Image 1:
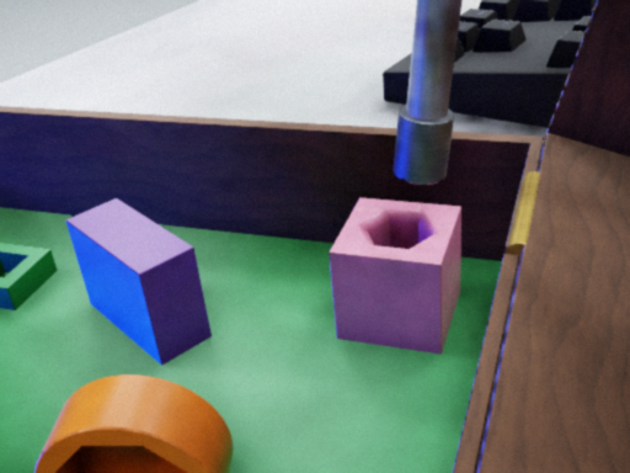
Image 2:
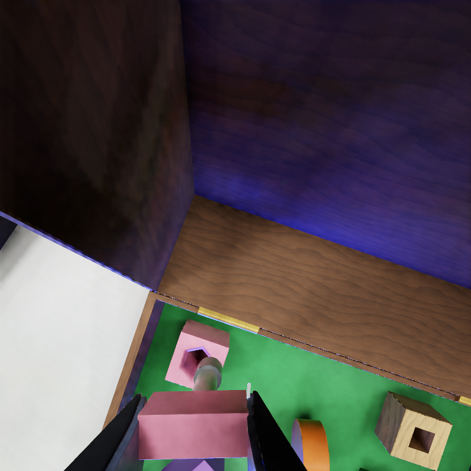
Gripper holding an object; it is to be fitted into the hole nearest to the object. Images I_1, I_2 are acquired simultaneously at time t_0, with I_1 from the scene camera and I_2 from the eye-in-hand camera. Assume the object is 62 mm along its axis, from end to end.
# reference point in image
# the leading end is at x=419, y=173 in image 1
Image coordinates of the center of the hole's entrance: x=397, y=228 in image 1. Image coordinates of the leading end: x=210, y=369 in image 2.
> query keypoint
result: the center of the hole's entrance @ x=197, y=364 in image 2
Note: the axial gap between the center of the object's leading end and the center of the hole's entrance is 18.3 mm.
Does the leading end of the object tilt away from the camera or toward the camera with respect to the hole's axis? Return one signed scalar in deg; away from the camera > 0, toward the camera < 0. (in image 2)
+7
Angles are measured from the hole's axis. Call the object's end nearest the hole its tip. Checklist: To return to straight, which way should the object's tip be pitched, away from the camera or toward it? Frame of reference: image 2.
The tip should be pitched 7° toward the camera.
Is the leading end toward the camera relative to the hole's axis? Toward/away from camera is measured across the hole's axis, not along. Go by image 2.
Yes
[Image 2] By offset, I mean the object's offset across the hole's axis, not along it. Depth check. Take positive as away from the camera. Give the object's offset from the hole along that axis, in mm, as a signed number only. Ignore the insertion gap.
-6
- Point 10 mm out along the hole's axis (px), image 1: x=395, y=191
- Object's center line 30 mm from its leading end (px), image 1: x=435, y=35
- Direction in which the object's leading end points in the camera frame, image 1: [-0.03, 0.85, 0.52]
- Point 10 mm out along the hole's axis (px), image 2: x=194, y=372
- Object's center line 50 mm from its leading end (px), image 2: x=198, y=417
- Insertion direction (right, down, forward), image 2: [-0.01, -0.01, 1.00]
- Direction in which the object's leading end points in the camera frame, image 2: [0.00, 0.11, 0.99]
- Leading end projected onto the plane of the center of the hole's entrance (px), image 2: x=212, y=354
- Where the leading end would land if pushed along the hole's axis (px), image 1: x=420, y=244
